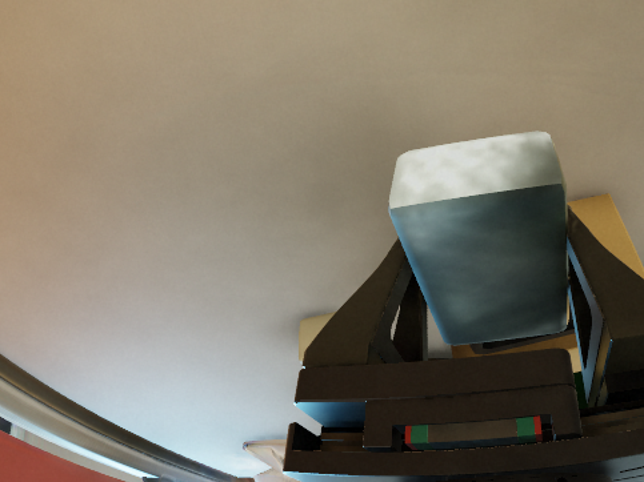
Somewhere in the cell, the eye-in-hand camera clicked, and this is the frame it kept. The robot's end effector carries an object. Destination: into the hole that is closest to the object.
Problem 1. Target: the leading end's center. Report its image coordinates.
[503, 312]

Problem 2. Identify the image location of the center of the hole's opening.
[529, 306]

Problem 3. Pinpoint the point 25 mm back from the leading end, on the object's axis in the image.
[496, 277]

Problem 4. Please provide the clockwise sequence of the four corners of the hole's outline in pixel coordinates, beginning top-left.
[467, 290], [574, 265], [594, 323], [479, 351]

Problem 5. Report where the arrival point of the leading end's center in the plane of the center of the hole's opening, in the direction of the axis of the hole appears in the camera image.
[507, 328]

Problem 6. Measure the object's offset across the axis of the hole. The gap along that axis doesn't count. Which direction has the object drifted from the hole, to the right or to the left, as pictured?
It has drifted to the left.

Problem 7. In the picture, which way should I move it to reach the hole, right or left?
right

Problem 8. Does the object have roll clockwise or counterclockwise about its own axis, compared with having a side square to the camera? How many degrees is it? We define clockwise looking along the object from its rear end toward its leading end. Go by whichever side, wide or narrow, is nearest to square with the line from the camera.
6° clockwise

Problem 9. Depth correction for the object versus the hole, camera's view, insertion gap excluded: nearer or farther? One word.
farther

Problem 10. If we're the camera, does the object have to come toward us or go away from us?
away from us

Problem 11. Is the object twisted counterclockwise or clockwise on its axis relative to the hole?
clockwise

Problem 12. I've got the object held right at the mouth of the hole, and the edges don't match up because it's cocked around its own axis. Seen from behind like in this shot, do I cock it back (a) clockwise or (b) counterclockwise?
b

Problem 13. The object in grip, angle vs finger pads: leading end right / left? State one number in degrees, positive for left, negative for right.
-1

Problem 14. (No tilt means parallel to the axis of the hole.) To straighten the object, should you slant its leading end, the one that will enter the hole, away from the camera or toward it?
away

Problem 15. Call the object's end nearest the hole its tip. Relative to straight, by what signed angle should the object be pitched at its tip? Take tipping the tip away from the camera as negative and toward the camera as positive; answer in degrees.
-8°
